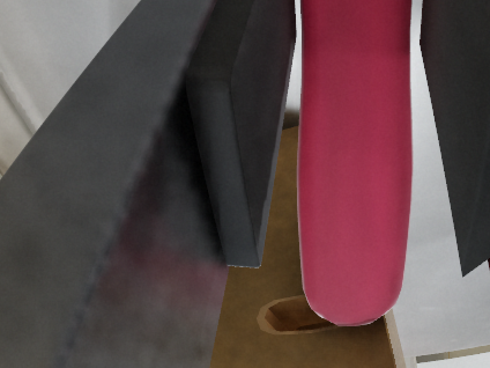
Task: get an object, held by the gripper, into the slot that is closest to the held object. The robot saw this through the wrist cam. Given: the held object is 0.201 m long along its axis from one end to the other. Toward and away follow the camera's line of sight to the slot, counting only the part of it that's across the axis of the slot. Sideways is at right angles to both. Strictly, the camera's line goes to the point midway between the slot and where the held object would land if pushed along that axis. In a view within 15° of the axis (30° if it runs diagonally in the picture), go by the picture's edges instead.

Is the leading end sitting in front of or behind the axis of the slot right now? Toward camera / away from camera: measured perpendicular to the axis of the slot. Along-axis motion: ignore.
in front
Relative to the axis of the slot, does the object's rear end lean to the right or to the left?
right
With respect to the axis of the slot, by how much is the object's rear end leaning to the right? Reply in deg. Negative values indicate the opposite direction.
17
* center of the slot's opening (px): (309, 312)
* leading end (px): (352, 318)
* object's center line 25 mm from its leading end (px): (354, 251)
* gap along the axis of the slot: 3 mm
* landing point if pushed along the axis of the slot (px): (356, 323)
